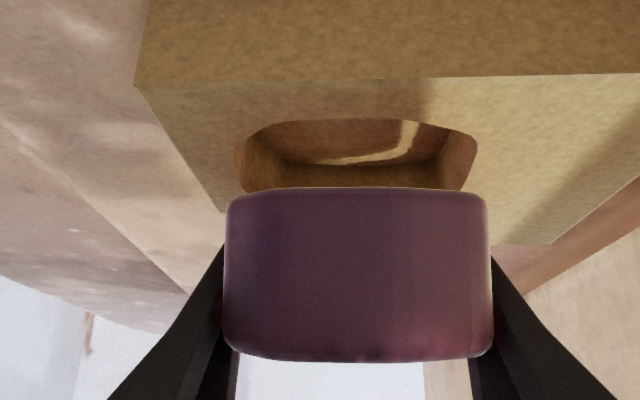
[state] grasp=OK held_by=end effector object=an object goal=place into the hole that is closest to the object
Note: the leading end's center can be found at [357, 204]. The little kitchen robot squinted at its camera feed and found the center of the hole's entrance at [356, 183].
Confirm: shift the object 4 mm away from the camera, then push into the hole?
No. Swing the object's rear end 16° towards the camera, pivoting on its leading end. Then make that move, and slide it straight in.

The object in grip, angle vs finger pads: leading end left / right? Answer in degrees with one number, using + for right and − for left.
1
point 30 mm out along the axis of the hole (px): [359, 286]
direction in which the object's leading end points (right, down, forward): [0.00, -0.99, 0.13]
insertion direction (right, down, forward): [0.01, -0.92, 0.40]
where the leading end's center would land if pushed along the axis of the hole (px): [357, 177]
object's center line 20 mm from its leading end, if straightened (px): [359, 276]
